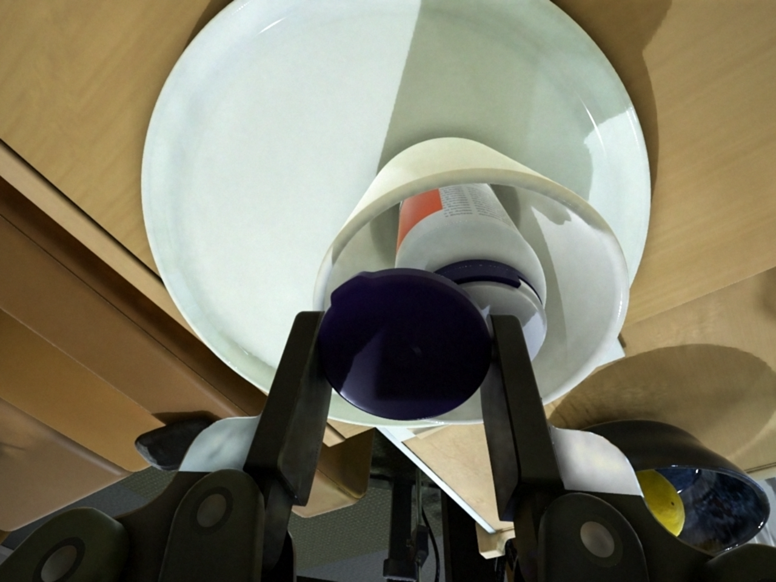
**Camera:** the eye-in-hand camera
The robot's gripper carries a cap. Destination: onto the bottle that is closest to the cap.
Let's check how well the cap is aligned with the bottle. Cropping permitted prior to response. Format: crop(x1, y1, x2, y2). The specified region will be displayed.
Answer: crop(100, 102, 580, 582)
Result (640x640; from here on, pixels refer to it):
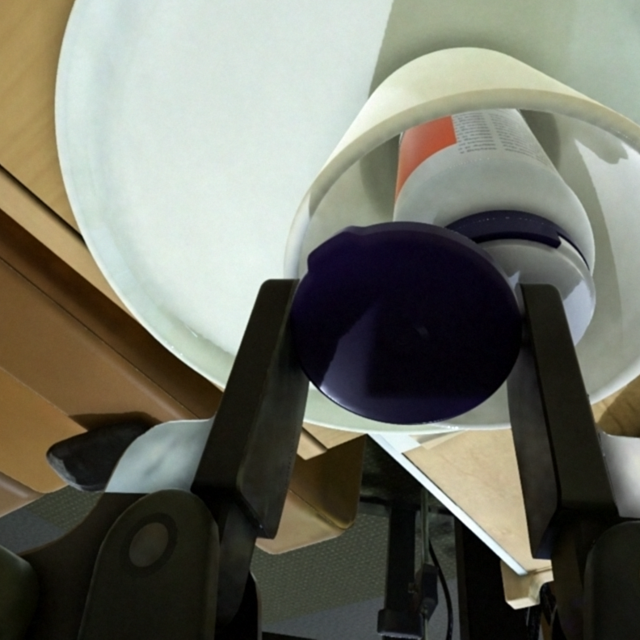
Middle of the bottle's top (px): (502, 318)
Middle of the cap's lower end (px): (401, 322)
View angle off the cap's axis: 34°
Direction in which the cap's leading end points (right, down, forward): [0.08, -0.43, 0.90]
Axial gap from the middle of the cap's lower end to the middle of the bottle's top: 13.1 mm
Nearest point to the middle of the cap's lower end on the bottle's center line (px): (513, 366)
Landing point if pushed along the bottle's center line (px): (404, 277)
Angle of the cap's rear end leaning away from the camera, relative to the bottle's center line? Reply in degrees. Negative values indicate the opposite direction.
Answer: -7
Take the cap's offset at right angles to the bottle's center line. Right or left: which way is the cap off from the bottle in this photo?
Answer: It's off to the left.
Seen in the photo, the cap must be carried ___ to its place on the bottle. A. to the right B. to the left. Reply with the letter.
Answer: A
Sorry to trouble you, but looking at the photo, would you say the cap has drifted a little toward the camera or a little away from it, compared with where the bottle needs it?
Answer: toward
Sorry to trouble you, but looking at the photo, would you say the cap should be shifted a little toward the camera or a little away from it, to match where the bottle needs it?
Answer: away
